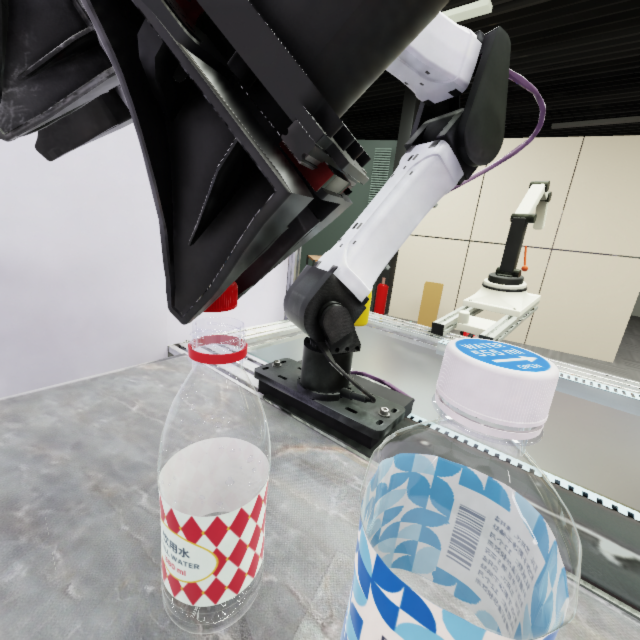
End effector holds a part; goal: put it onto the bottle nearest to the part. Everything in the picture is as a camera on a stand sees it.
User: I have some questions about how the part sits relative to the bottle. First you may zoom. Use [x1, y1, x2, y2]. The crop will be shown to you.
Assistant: [130, 250, 260, 380]
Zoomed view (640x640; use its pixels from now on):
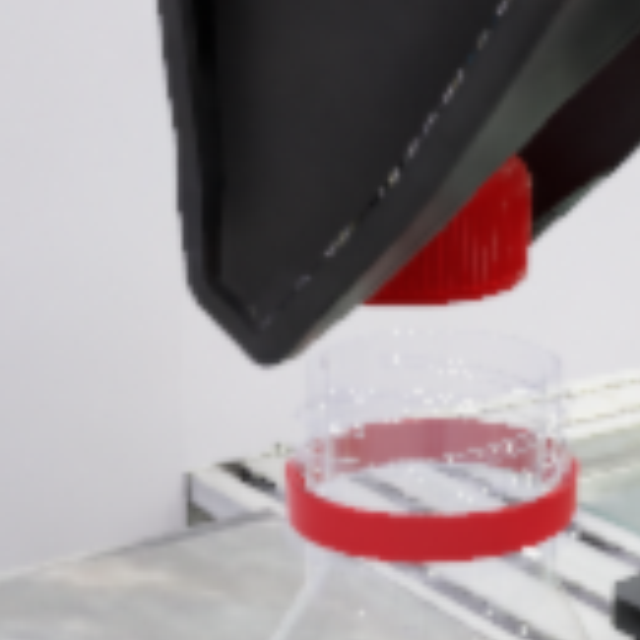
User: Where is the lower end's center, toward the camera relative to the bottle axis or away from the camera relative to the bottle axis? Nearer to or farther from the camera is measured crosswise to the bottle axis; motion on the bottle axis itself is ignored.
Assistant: Away
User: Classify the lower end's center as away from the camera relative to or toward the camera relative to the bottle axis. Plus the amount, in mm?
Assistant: Away, 6.8 mm
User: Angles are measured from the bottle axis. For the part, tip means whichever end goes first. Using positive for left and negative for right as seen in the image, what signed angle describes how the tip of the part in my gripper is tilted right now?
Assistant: 2°
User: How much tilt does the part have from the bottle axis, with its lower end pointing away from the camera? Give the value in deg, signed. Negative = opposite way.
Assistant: 3
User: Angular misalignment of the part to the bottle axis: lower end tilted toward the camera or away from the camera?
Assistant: Away
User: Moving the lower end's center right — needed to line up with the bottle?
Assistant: Yes
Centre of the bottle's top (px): (437, 361)
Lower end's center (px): (381, 260)
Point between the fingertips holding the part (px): (305, 204)
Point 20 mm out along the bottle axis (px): (440, 161)
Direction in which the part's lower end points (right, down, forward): [-0.15, 0.94, 0.31]
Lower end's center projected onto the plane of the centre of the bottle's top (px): (380, 341)
